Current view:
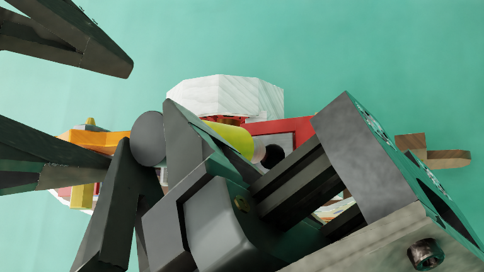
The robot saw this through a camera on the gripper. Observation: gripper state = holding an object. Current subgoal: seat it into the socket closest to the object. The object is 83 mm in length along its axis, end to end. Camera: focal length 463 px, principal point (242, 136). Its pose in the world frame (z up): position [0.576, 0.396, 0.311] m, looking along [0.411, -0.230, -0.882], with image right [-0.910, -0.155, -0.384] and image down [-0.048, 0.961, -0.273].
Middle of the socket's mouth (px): (272, 156)
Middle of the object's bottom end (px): (256, 150)
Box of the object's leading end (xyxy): [246, 139, 266, 162]
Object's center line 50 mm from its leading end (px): (200, 144)
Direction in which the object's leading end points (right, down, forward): [0.53, 0.08, 0.85]
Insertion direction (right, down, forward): [0.38, 0.27, 0.88]
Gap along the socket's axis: 9.7 mm
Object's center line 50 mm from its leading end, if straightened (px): (216, 123)

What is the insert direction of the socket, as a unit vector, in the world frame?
[0.00, 0.00, -1.00]

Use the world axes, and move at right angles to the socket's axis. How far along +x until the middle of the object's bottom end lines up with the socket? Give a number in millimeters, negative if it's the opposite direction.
-5.6

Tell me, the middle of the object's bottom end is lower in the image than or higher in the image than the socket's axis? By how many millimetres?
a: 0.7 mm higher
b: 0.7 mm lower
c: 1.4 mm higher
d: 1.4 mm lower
c

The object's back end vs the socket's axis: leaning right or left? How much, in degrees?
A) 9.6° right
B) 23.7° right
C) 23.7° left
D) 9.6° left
D

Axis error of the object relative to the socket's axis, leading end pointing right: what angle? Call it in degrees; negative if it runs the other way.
+9.6

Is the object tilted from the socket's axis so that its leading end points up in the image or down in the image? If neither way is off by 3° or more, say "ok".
Up

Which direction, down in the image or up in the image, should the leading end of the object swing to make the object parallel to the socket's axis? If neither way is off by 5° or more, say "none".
Down

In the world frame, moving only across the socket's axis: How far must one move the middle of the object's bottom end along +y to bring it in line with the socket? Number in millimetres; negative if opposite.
+0.5

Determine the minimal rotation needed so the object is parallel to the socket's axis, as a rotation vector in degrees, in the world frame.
[11, -8, 0]
